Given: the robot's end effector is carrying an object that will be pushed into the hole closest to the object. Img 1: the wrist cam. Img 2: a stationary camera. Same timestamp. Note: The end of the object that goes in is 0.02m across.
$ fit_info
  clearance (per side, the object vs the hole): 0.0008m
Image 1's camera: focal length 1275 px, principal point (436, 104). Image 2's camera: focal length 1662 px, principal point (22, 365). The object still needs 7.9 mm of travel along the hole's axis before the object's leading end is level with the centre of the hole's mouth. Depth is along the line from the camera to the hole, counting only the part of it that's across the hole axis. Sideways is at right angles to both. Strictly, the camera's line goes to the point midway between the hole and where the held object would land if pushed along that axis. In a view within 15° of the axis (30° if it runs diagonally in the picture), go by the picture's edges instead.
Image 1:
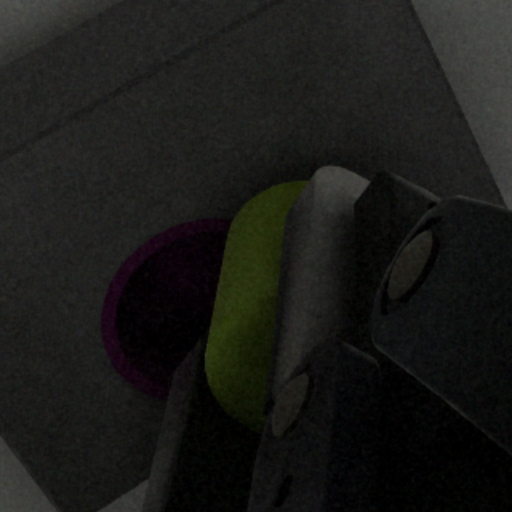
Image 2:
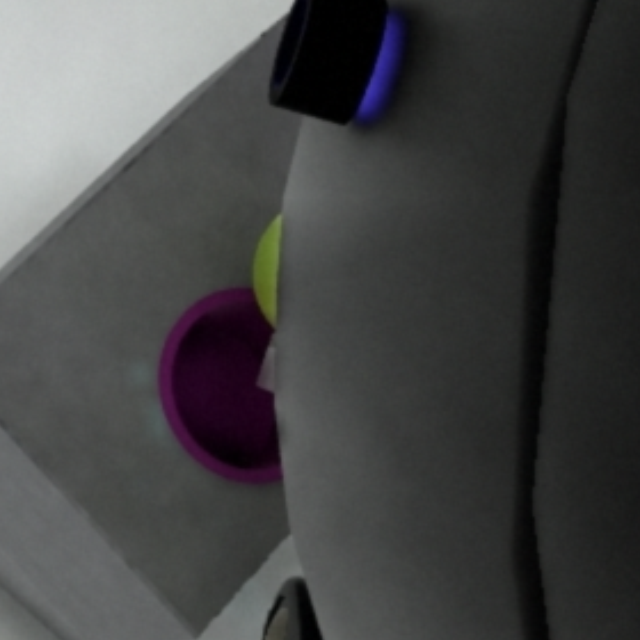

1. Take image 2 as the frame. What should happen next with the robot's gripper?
Tilt the object's rear end 7° up in the image and 22° farther from the camera, pivoting on its leading end. Move the object 8.6 mm down in the image and 12.3 mm closer to the camera. Then push it straight in.
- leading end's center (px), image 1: (308, 249)
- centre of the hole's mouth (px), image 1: (203, 311)
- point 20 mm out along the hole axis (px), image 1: (244, 386)
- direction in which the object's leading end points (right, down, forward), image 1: [-0.02, -0.44, 0.90]
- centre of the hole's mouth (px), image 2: (250, 384)
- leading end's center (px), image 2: (331, 273)
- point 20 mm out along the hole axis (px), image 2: (330, 353)
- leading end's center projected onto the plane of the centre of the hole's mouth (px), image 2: (300, 288)
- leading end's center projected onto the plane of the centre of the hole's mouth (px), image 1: (289, 226)
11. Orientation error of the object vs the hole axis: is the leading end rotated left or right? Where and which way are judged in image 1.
right
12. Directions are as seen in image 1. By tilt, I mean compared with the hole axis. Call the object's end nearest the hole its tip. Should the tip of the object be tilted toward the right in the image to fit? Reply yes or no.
no
